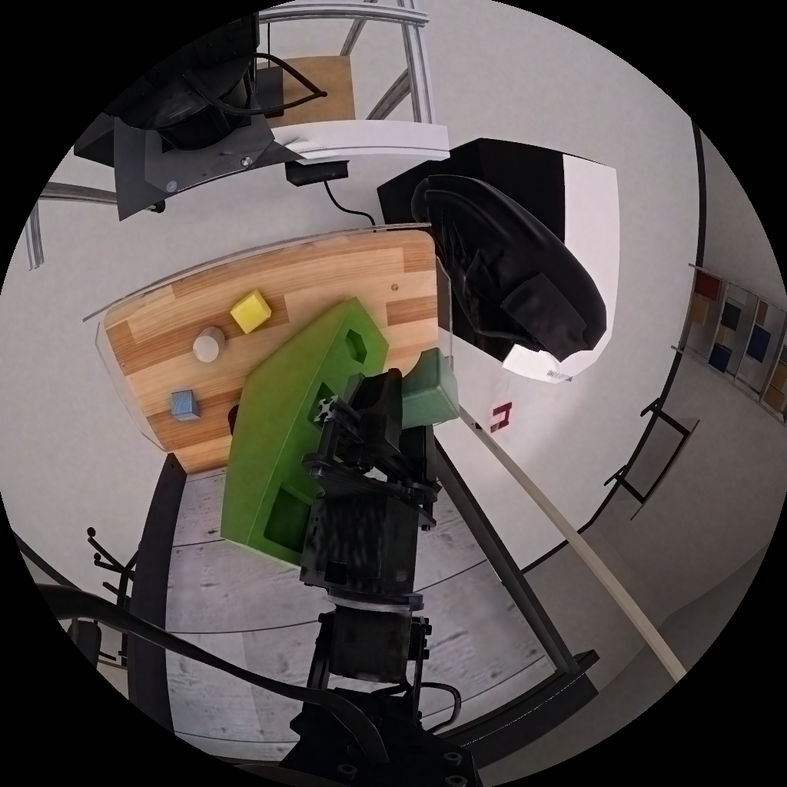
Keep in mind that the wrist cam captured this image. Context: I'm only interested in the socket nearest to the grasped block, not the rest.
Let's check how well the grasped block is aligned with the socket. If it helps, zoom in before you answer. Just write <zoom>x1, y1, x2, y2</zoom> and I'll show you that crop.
<zoom>250, 350, 480, 580</zoom>
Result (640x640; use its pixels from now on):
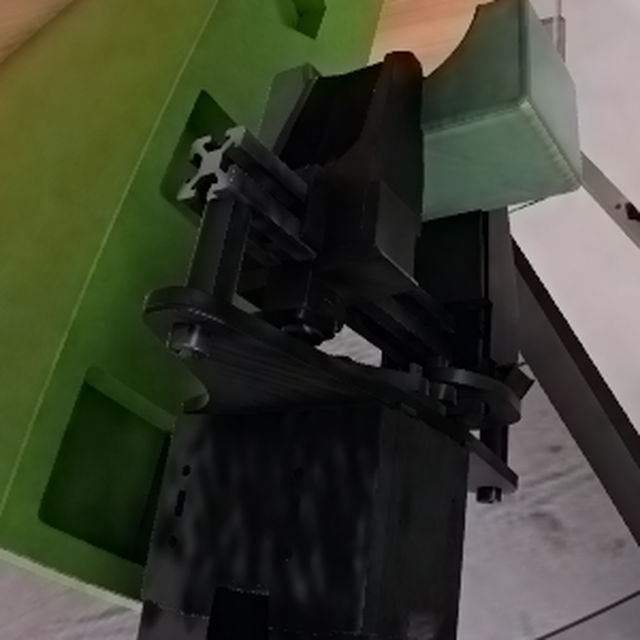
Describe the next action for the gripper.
Roll the grasped block 5.1 degrees clockwise, as seen from its back end. Shift the grasped block 5 mm farther from the camera. Then guide it straight in.
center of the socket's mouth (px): (224, 179)
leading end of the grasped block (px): (296, 160)
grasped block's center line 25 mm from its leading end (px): (392, 134)
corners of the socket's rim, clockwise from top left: (202, 86), (279, 170), (247, 273), (157, 191)
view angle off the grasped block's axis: 56.3 degrees
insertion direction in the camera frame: [-0.86, 0.24, 0.44]
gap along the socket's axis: 26 mm
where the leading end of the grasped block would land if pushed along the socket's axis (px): (211, 183)
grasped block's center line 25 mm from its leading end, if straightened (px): (391, 135)
